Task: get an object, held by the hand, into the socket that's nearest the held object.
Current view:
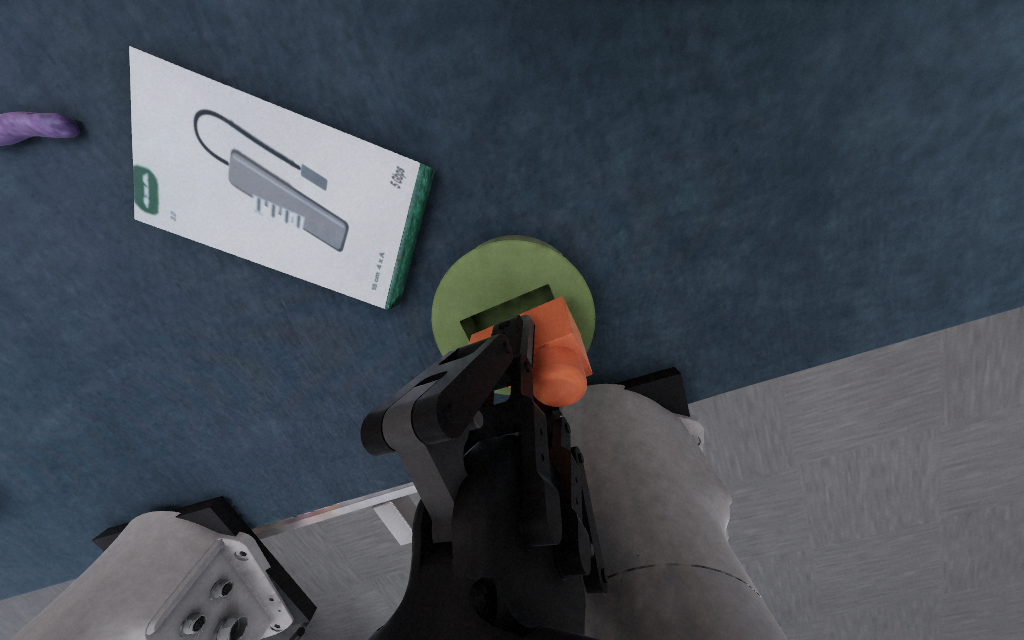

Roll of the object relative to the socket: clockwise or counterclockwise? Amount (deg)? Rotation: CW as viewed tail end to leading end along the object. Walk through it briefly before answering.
Across its leading end, its midline runs from (482, 351) to (571, 315)
Matched to the socket, that would run from (481, 349) to (572, 317)
So it's rolled about 3° counterclockwise
Final answer: counterclockwise, 3°
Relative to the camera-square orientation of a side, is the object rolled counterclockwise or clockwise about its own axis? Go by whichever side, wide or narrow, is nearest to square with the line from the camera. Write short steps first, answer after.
Across its leading end, its midline runs from (482, 351) to (571, 315)
Square to the camera, that would run from (475, 336) to (575, 332)
So it's rolled about 24° counterclockwise
Final answer: counterclockwise
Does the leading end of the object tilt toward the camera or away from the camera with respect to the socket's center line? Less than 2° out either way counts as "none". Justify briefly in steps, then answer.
Leading end at (525, 334)
10 mm back along its center line: (525, 343)
If it were straight, that would be at (525, 340)
The difference has a component of 3.7 px away from the camera
At about 1.51 px/mm, that's 3.7 / 1.51 = 2.5 mm
Its tail end leans asin(2.5 / 10) = 14° that way, so its leading end points toward the camera
Final answer: toward
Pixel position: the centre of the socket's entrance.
(512, 324)
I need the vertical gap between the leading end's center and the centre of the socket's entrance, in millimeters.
14.2 mm
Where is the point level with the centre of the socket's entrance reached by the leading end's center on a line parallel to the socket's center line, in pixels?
(525, 326)
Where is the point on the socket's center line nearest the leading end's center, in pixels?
(511, 332)
